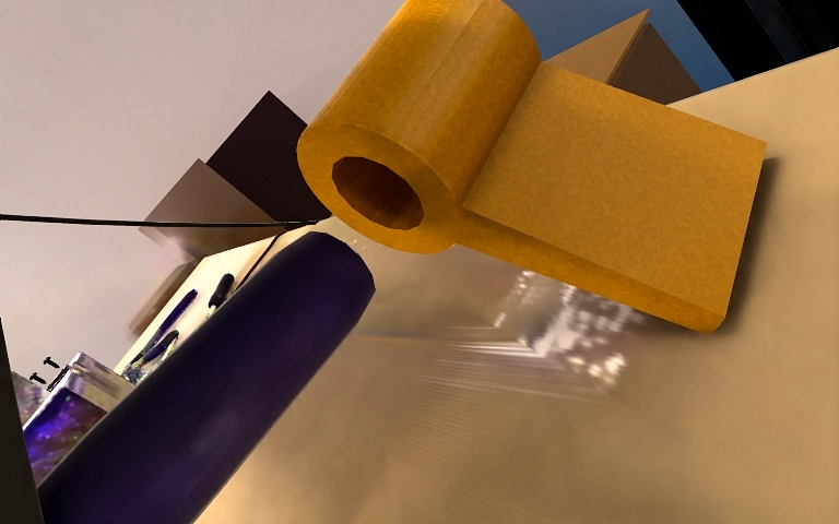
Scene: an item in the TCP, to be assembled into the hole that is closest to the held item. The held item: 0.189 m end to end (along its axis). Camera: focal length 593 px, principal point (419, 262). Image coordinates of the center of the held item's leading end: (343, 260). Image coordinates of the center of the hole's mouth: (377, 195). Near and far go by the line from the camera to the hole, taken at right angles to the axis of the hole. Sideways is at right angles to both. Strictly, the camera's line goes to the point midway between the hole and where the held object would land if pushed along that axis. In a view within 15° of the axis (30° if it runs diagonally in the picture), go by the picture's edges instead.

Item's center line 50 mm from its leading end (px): (167, 453)
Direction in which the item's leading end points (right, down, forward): [0.51, -0.64, 0.57]
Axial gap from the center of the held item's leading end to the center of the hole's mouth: 20.0 mm
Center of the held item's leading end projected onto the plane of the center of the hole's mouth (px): (386, 193)

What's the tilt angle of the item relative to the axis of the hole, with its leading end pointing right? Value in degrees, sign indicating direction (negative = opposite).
8

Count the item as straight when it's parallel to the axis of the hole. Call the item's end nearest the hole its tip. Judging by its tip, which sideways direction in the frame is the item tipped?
Right

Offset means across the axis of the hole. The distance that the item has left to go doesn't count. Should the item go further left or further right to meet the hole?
left

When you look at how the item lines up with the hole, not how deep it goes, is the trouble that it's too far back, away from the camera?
No

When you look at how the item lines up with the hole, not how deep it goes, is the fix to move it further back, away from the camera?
Yes

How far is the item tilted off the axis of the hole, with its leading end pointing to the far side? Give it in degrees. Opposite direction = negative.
7

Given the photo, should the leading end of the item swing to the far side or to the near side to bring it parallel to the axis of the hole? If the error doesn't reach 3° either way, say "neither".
Near side
